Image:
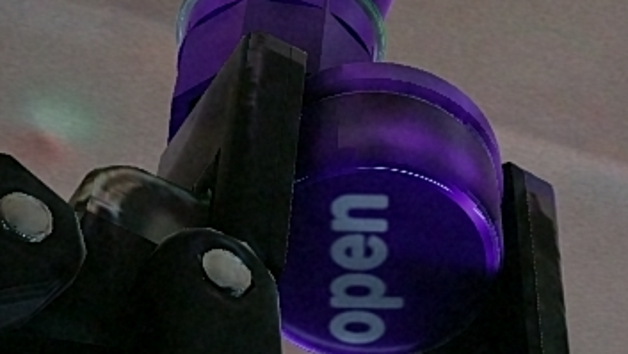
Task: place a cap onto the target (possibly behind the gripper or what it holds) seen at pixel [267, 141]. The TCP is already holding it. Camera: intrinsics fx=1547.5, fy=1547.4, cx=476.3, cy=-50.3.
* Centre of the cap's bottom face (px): (373, 170)
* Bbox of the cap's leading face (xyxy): [245, 61, 501, 271]
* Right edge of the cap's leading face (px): (500, 182)
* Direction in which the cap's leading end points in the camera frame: [-0.04, -0.46, 0.89]
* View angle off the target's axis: 44°
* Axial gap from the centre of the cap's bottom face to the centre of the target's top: 3.7 mm
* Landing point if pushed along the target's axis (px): (375, 148)

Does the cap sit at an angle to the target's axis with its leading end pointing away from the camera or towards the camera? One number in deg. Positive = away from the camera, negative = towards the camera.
9

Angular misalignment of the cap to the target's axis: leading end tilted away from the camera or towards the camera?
Away
